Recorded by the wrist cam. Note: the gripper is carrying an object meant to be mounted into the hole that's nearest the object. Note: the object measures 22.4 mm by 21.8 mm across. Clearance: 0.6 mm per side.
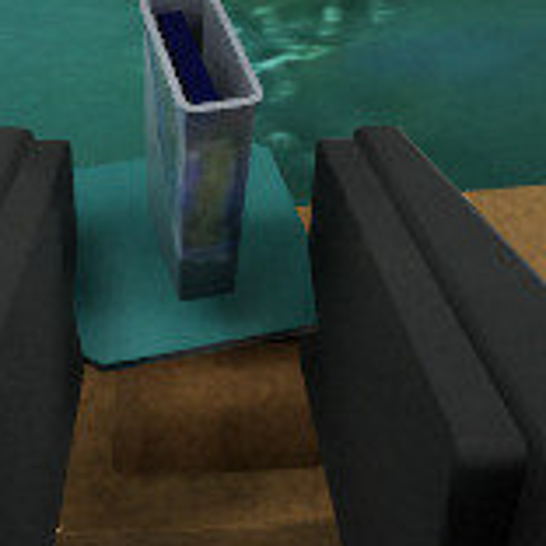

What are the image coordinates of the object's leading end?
[184, 259]
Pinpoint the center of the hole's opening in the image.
[217, 373]
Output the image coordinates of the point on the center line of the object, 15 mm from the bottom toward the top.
[189, 132]
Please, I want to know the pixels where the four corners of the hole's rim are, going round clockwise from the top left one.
[121, 294], [312, 279], [331, 467], [110, 478]
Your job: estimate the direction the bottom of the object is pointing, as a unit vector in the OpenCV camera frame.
[-0.02, 0.61, 0.79]
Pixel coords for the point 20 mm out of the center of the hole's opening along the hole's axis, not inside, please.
[193, 268]
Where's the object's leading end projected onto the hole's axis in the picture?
[191, 256]
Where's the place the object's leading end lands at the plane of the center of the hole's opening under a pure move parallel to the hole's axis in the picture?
[212, 375]
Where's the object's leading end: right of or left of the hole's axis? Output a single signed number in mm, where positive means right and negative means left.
-0.6
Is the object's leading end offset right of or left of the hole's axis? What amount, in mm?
0.6 mm left
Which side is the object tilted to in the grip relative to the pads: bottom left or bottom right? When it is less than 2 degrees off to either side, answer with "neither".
neither
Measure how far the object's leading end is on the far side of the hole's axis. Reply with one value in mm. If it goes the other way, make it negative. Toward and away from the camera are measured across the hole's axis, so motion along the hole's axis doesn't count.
-0.1
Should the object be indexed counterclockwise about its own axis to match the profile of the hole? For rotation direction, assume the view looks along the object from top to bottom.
no
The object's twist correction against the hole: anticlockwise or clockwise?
The twist correction is clockwise.
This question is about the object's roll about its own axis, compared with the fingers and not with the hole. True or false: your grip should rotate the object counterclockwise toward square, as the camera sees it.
False
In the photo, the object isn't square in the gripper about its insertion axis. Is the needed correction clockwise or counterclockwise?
Clockwise
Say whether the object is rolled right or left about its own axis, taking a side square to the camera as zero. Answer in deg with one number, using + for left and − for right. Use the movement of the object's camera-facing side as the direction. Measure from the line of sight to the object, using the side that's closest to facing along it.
-16
